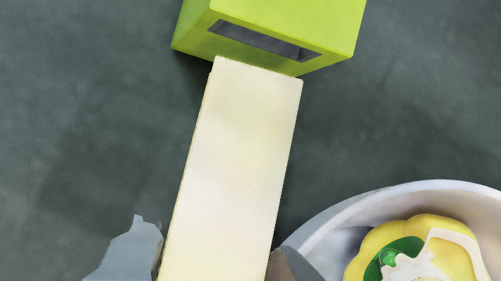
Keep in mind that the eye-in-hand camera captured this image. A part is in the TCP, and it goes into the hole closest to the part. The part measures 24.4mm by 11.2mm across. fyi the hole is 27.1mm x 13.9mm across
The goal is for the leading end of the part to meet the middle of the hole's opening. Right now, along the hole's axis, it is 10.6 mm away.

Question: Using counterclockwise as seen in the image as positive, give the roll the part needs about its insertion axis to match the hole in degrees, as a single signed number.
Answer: -9.1
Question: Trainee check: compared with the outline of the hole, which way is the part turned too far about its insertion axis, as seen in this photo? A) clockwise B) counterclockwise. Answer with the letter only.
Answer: B
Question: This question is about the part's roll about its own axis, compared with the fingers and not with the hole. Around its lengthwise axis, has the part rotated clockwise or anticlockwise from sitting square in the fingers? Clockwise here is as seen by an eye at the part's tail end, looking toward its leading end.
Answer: Anticlockwise
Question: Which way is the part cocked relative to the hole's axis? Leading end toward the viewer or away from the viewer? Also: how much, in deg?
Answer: Away, 13.4°
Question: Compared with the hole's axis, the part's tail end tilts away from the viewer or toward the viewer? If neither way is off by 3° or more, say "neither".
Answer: Toward
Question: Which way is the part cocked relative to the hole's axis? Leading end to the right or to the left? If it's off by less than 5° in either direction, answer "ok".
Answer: ok
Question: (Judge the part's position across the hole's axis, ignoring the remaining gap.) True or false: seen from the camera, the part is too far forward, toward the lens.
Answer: True
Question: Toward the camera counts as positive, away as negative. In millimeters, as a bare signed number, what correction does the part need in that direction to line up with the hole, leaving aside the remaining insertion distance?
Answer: -4
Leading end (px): x=255, y=75
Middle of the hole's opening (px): x=263, y=42
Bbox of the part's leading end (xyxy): [209, 54, 304, 95]
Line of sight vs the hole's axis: 74.6°
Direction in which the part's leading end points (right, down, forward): [0.21, -0.91, 0.35]
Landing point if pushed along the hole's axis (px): x=265, y=39
